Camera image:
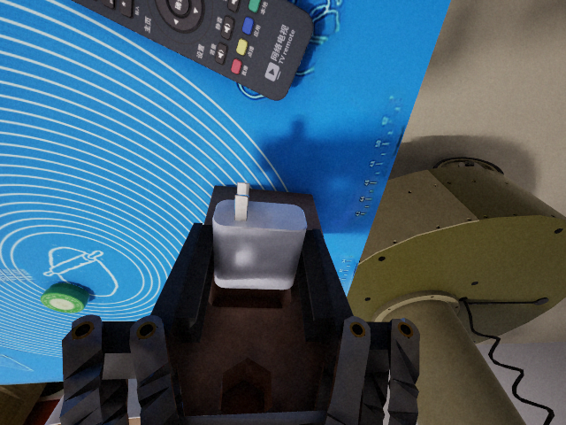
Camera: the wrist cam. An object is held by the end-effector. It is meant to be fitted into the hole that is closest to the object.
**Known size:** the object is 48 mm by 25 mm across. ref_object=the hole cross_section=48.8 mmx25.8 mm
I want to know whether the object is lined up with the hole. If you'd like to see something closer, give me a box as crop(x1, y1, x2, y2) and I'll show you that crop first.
crop(160, 120, 350, 310)
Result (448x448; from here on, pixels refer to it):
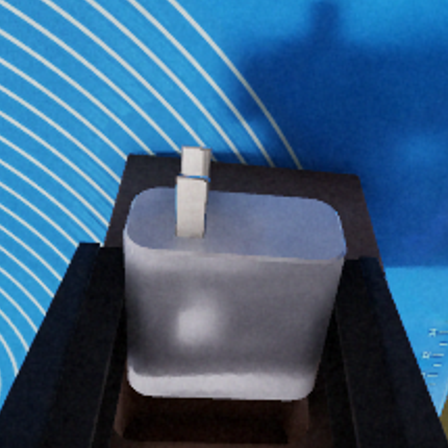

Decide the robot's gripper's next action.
Tilt the object's back end 4.3 deg closer to the camera, pivoting on its leading end. Shift the object 1.4 mm left and 10.0 mm closer to the camera. Then slide it straight in.
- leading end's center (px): (223, 359)
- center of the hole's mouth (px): (213, 395)
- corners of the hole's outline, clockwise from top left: (123, 350), (303, 358), (312, 445), (106, 440)
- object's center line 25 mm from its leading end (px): (231, 289)
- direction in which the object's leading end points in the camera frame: [-0.13, 0.82, 0.56]
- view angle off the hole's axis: 33.8 deg
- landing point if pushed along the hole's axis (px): (223, 364)
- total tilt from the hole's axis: 4.5 deg
